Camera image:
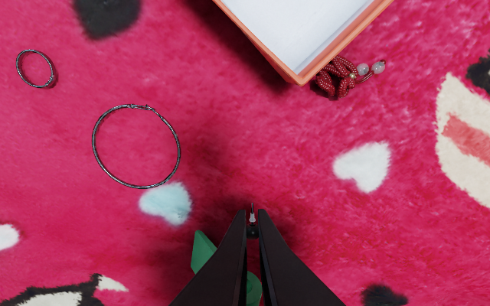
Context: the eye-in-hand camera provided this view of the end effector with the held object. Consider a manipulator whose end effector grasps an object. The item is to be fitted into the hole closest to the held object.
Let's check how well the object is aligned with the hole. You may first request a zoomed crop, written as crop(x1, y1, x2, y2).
crop(210, 176, 340, 306)
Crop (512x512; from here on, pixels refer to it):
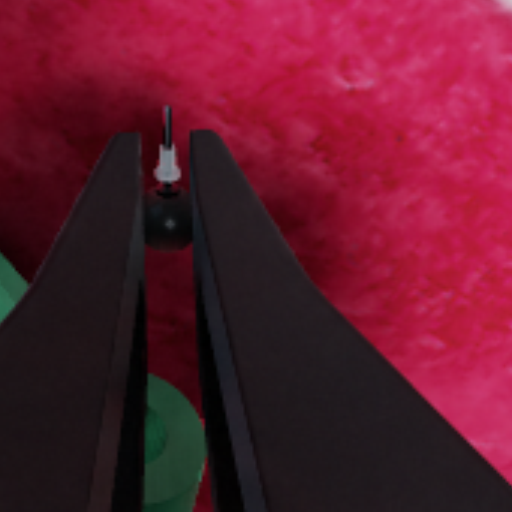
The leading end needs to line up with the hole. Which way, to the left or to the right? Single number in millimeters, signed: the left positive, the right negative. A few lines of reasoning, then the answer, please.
Leading end at [167, 246], hole at [129, 430]
Gap along the axis ≈ 28.1 mm
Pushed straight in, it lands at [126, 428]
Its miss has a component of 3.8 px to the left
Scale that way ≈ 7.97 px/mm
Offset = 3.8 / 7.97 = 0.5 mm
Answer: -0.5
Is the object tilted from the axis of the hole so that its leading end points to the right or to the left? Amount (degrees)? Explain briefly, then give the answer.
Leading end at [167, 246]
10 mm back along its center line: [167, 170]
If it were straight, that would be at [184, 174]
The difference has a component of 17.3 px to the left
At about 8.82 px/mm, that's 17.3 / 8.82 = 2.0 mm
Its back end leans asin(2.0 / 10) = 12° that way, so its leading end points to the right
Answer: Right, 12 deg
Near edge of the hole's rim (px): [122, 463]
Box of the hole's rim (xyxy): [91, 398, 167, 465]
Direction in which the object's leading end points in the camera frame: [0.01, 0.97, 0.25]
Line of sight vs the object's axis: 55 deg
